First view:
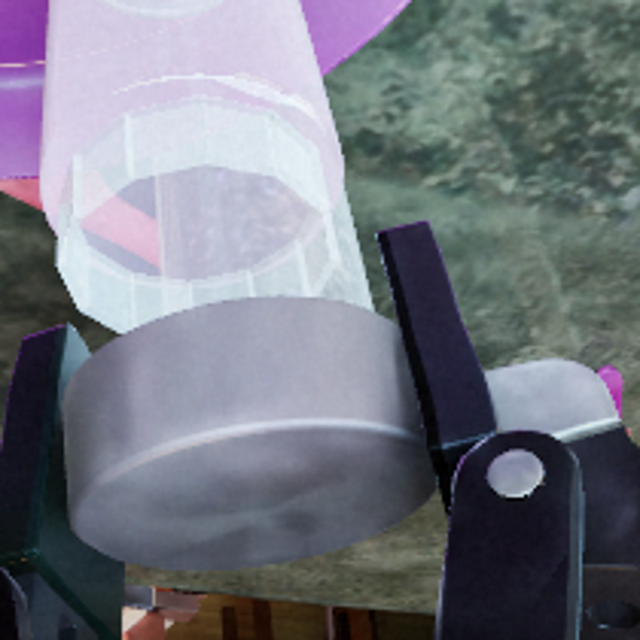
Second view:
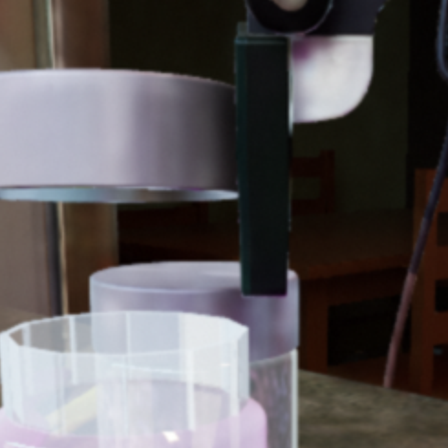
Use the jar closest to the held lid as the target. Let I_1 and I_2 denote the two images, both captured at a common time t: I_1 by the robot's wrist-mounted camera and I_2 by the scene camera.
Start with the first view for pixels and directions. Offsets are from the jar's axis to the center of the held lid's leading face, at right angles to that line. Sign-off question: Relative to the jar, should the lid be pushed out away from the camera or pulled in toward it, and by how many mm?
In toward the camera, 2.1 mm
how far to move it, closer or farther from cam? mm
closer, 2.1 mm
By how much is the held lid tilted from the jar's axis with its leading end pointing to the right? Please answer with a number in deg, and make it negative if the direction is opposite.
-2
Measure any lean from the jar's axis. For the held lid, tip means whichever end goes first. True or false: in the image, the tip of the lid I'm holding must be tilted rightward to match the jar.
True
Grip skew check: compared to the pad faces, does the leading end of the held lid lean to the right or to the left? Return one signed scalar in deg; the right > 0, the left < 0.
0
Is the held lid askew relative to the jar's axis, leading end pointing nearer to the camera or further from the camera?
nearer
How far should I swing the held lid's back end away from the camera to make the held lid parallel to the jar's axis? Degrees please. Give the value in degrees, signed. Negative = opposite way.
-6
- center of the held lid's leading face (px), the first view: (241, 395)
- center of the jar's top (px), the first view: (200, 262)
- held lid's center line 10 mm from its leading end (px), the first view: (253, 471)
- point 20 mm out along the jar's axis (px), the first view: (213, 388)
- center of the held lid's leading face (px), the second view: (105, 195)
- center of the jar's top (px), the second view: (125, 331)
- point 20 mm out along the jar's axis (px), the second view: (120, 197)
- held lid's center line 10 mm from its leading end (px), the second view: (103, 126)
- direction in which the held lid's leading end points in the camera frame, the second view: [0.00, 0.99, 0.13]
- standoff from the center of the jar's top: 0.0200 m
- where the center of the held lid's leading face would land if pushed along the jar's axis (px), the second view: (111, 327)
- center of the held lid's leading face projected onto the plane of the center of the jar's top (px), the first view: (226, 269)
